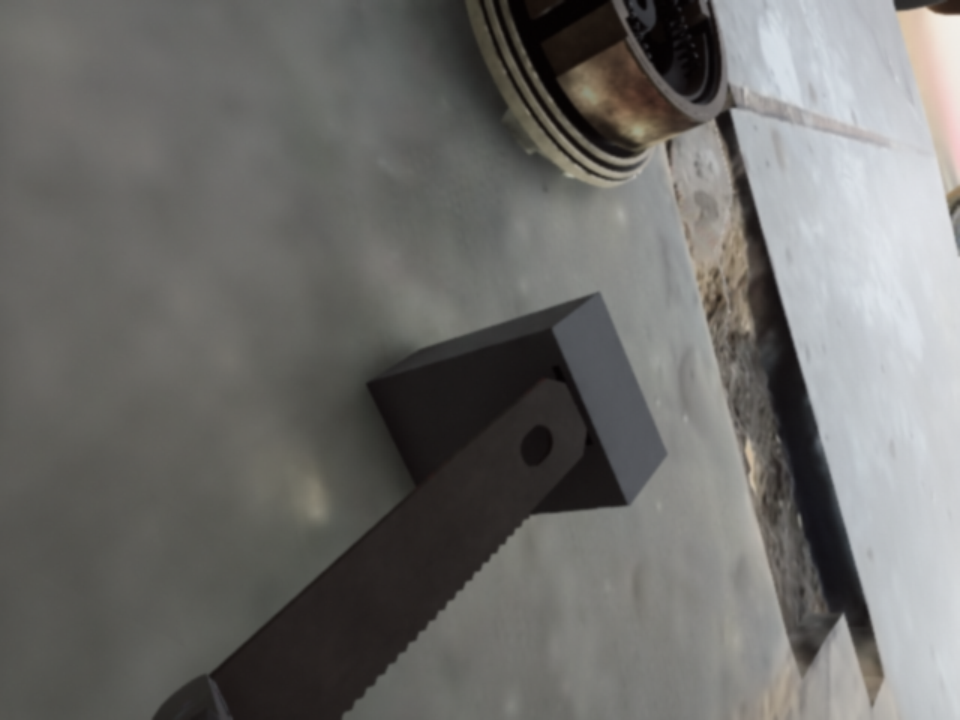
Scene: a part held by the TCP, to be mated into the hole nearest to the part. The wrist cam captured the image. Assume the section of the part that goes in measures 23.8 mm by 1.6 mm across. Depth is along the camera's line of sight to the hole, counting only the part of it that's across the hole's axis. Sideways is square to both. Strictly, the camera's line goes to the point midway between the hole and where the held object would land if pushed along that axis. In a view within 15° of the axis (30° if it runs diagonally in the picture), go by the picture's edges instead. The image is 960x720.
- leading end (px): (574, 406)
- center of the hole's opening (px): (572, 405)
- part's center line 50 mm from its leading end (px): (444, 534)
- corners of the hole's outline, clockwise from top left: (551, 366), (558, 364), (593, 444), (586, 445)
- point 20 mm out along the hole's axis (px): (537, 439)
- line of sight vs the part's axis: 51.3 degrees
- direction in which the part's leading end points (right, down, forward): [0.63, -0.51, 0.58]
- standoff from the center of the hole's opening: 13.8 mm
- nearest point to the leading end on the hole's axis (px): (548, 428)
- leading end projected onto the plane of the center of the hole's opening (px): (597, 384)
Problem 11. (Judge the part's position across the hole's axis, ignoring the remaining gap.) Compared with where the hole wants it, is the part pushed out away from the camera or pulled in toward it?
Pulled in
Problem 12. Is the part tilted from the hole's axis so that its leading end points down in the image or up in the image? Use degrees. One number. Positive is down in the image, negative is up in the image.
-0.6
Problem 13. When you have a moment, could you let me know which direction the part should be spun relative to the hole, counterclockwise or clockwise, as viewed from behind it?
Counterclockwise
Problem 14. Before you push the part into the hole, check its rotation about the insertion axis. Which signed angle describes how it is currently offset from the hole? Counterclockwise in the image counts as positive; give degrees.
-3.8°
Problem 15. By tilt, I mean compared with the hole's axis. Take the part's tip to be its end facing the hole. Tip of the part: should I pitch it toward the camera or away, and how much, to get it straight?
Away, 12.5°
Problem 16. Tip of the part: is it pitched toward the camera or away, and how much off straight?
Toward, 12.5°
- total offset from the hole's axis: 11.3 mm
